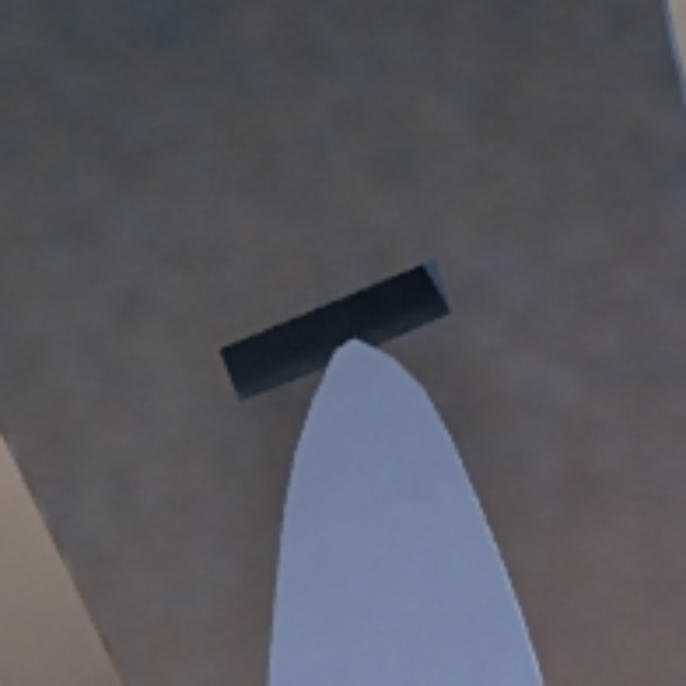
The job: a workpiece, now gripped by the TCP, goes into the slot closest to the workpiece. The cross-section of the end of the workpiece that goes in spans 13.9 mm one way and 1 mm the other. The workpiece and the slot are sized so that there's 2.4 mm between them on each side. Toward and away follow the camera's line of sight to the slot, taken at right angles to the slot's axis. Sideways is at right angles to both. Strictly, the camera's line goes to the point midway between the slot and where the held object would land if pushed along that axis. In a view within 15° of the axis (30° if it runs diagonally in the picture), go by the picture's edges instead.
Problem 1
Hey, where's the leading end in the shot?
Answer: (350,345)

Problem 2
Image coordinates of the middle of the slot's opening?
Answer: (337,331)

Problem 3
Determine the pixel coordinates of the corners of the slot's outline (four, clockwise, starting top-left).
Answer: (218,349), (435,258), (452,314), (240,403)

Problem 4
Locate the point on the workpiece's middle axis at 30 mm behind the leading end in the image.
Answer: (385,607)

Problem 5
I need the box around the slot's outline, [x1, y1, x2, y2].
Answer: [218, 258, 452, 403]

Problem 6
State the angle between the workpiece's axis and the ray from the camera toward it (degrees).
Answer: 35 degrees

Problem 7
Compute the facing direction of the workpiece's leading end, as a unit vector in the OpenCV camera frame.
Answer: [-0.10, -0.68, 0.72]

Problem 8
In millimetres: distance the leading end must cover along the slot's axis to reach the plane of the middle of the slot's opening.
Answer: 15.6 mm

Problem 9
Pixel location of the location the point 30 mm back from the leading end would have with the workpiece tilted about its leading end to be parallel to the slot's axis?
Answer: (482,591)

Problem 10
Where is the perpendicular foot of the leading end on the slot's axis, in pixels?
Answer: (395,441)

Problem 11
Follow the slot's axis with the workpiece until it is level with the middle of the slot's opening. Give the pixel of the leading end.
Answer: (292,236)

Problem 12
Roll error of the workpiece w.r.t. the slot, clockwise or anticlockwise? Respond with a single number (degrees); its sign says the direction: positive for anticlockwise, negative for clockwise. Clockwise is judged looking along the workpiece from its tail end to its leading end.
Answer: 9

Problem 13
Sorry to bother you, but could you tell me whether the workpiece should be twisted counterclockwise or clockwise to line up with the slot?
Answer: Clockwise

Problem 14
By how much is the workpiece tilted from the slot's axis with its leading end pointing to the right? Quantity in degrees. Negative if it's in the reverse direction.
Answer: 12

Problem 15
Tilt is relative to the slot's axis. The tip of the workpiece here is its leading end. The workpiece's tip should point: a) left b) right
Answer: a

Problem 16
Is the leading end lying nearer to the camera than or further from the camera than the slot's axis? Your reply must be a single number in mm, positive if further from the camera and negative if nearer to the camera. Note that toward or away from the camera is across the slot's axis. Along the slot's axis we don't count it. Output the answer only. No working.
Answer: -10.0

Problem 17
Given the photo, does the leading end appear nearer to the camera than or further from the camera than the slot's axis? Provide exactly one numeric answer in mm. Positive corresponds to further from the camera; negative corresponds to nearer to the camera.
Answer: -10.0

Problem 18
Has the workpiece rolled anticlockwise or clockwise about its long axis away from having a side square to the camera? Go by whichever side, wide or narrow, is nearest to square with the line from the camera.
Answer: anticlockwise
